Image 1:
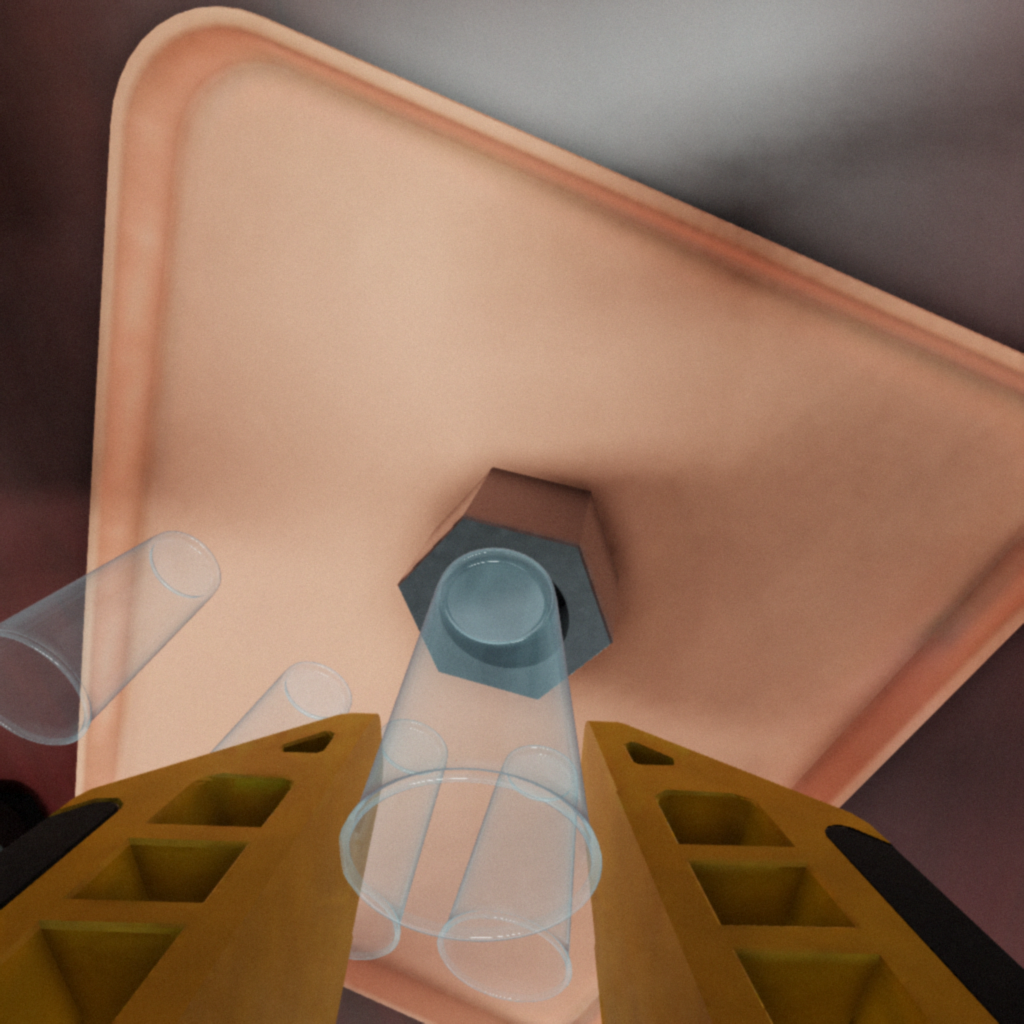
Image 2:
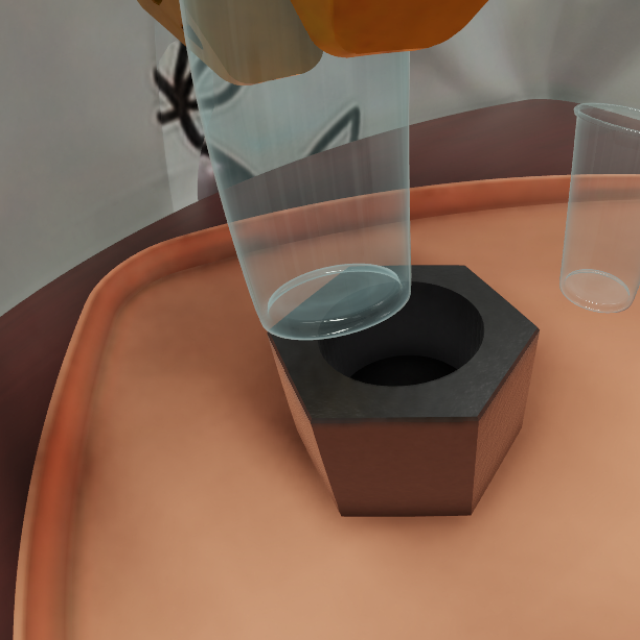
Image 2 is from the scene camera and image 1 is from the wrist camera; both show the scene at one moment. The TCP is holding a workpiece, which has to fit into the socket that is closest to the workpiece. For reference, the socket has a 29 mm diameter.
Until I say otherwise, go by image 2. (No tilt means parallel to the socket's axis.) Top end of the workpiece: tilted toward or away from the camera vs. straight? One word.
away
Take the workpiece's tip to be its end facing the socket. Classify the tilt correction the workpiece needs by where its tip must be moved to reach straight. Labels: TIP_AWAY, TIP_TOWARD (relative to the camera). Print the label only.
TIP_AWAY
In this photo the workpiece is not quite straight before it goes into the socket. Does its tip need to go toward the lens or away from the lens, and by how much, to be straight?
Away from the lens, 9.1°
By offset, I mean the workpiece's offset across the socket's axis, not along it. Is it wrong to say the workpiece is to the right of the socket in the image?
Yes
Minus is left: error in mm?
-10.1 mm
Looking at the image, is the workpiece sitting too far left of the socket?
Yes
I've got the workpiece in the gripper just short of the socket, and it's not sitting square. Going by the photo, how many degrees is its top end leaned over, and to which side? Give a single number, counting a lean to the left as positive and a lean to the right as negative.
2.7°
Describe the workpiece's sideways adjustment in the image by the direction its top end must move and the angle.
Right, 2.7°
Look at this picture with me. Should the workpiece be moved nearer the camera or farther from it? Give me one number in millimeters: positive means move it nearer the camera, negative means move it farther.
-4.8 mm
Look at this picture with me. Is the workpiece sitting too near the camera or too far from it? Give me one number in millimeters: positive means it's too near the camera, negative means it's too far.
+4.8 mm
